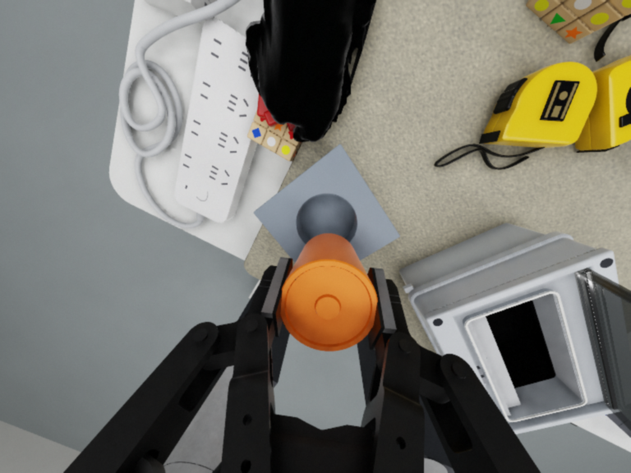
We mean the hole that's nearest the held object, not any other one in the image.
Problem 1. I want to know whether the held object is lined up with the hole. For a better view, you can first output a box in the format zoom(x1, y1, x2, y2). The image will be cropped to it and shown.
zoom(210, 140, 460, 390)
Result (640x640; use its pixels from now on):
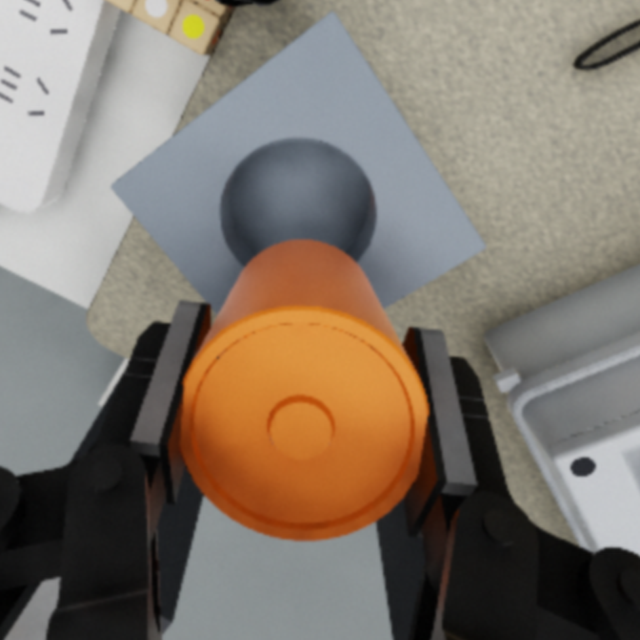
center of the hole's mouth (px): (297, 216)
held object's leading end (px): (302, 309)
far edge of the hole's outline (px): (293, 288)
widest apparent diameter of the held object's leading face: 143 px
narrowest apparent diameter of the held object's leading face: 136 px
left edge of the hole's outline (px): (219, 213)
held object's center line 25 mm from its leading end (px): (302, 333)
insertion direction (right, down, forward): [0.07, -0.34, 0.94]
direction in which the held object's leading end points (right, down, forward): [0.06, -0.17, 0.98]
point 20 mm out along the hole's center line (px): (295, 235)
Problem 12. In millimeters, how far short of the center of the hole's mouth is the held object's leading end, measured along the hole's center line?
Unclear from this far: about 3 to 22 mm. A closer look would settle it.
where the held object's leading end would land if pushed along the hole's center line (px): (302, 298)
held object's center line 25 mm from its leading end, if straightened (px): (301, 346)
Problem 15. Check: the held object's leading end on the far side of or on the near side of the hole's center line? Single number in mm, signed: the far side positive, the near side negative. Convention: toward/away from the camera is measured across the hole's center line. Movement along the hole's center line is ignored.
+30.1
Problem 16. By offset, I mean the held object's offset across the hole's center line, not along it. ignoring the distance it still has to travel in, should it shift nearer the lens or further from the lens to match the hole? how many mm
nearer the lens, 30.1 mm
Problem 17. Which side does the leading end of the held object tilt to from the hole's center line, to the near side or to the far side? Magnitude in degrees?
10 degrees to the far side
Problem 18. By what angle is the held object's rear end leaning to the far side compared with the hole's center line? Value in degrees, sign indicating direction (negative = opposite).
-10
